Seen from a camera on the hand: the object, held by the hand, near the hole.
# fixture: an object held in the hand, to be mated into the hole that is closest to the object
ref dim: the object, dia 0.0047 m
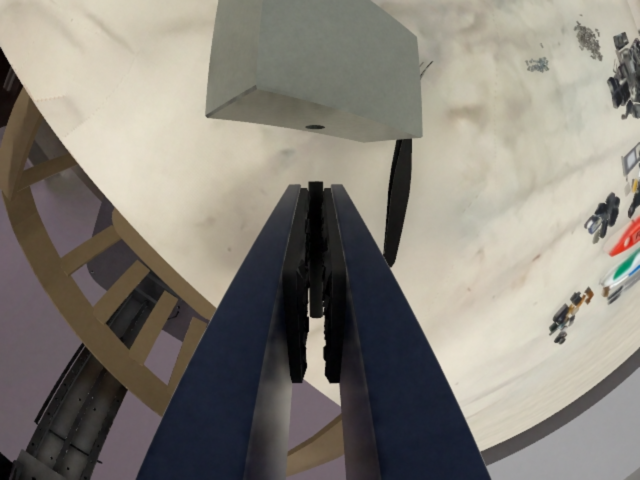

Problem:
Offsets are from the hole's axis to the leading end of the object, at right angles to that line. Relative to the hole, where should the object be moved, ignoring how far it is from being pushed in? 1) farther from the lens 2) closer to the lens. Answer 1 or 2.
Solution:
2
